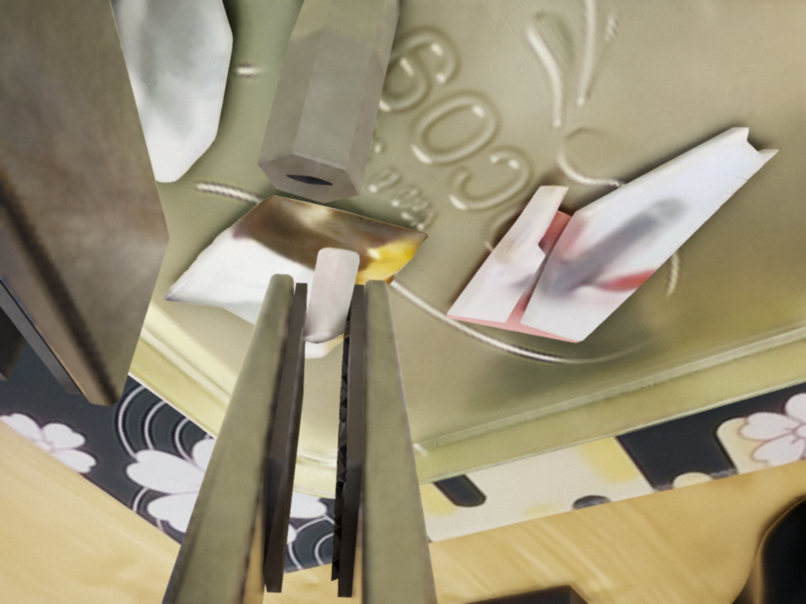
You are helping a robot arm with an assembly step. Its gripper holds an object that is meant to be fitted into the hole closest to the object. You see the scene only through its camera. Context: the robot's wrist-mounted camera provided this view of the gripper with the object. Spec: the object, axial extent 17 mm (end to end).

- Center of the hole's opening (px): (309, 180)
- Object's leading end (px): (340, 248)
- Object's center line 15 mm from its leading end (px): (322, 333)
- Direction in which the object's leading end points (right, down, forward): [0.18, -0.95, 0.25]
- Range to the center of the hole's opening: 15.6 cm
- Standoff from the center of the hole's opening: 0.0115 m
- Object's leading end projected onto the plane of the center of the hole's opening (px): (353, 188)
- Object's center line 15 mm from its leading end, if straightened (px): (322, 331)

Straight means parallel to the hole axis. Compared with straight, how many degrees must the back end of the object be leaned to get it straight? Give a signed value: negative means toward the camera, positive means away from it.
-3°

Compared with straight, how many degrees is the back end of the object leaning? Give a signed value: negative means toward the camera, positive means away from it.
+3°

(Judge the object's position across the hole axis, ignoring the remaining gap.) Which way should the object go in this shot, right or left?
It should go left.

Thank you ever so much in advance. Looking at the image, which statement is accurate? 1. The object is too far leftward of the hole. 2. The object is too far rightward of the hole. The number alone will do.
2
